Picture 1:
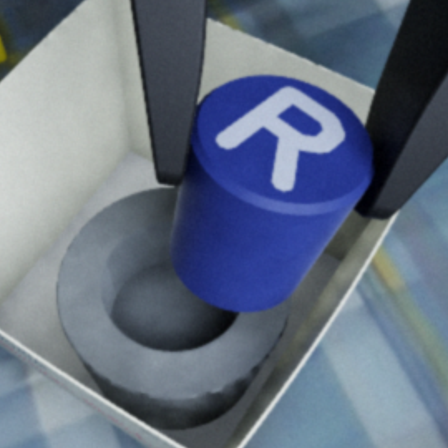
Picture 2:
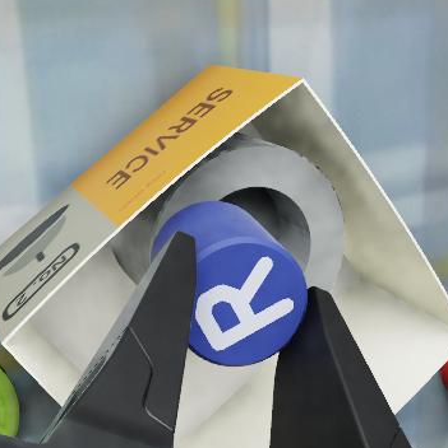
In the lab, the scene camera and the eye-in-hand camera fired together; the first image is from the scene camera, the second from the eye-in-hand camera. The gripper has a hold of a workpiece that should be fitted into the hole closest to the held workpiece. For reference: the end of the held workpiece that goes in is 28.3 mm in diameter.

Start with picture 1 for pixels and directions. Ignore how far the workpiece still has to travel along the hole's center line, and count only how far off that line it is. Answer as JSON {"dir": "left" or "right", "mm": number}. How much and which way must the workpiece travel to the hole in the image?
{"dir": "left", "mm": 12.7}

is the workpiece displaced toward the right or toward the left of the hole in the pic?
toward the right

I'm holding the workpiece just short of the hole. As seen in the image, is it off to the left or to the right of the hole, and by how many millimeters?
To the right, 12.7 mm

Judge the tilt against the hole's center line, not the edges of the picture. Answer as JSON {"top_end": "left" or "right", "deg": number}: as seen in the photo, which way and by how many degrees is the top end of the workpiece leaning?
{"top_end": "right", "deg": 7}

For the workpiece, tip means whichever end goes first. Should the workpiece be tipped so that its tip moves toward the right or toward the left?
Its tip should move toward the right.

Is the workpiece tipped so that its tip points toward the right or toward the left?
Its tip points toward the left.

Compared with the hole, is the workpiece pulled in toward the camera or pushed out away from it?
Pushed out

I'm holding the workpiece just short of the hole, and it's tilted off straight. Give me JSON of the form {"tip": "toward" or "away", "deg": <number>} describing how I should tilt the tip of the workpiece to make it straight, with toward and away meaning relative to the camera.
{"tip": "away", "deg": 6}

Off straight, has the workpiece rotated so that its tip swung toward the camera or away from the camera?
Toward the camera

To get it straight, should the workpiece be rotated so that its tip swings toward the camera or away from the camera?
Away from the camera
